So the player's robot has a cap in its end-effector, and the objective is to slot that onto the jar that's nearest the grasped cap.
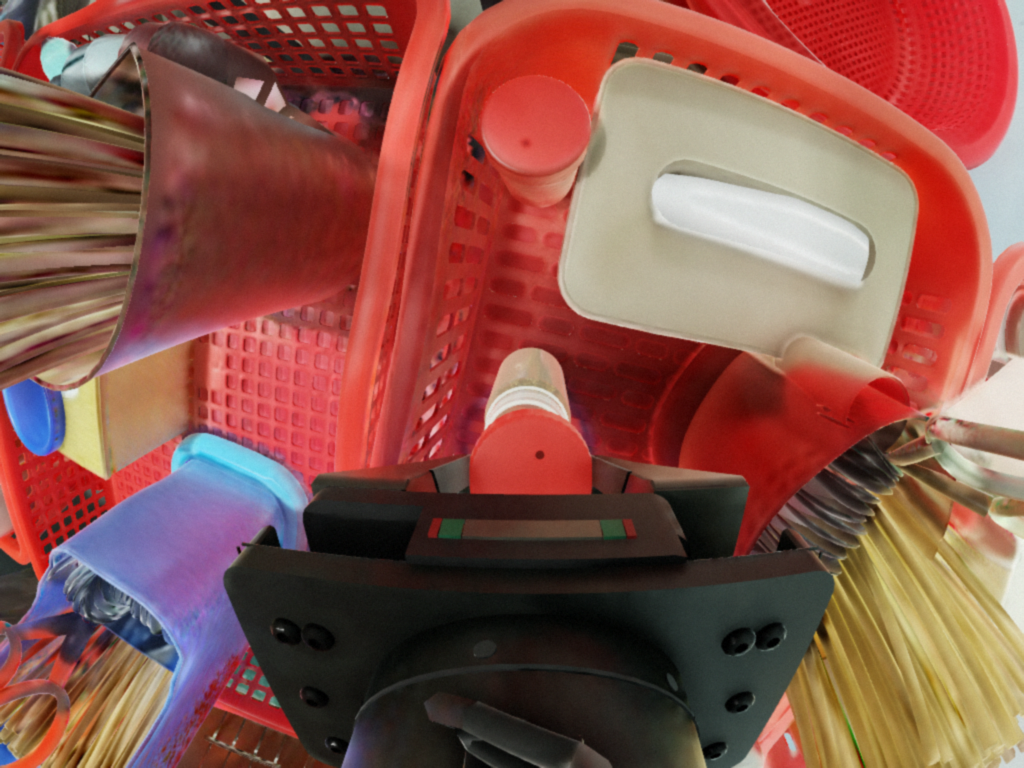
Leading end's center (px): (530, 467)
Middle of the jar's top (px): (525, 440)
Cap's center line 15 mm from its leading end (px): (530, 477)
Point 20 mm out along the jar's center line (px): (524, 460)
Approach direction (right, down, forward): [0.06, -0.27, 0.96]
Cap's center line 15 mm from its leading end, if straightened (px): (529, 486)
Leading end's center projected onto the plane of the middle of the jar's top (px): (532, 439)
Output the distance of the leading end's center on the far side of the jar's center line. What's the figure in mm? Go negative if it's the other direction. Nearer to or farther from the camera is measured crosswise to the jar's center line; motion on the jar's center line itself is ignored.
0
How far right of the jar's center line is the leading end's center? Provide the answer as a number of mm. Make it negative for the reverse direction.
3
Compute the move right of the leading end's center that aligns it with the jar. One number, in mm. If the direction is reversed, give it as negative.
-3
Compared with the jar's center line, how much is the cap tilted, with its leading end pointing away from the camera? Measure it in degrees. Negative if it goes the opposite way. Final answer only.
13
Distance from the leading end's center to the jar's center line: 3 mm
